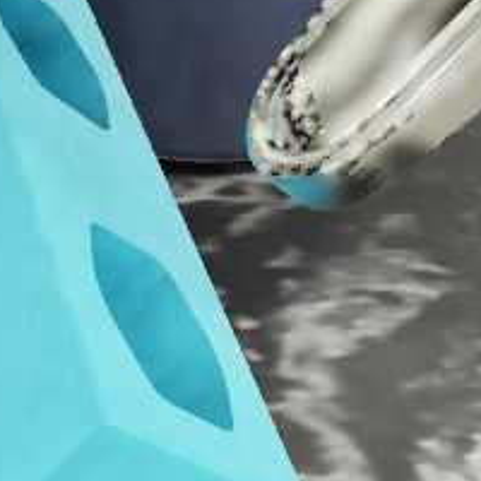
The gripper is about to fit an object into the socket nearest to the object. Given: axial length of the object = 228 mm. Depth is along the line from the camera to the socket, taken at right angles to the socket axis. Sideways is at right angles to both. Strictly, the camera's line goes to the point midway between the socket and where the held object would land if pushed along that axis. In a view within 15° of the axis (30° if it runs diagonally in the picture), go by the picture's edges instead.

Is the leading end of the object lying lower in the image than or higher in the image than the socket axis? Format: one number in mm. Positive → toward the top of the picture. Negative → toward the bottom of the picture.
+3
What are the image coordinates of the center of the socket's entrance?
(161, 325)
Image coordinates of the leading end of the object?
(270, 176)
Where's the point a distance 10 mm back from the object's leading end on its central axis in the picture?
(345, 104)
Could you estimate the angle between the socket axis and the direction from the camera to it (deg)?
69°
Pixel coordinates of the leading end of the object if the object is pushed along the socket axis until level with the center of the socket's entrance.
(142, 301)
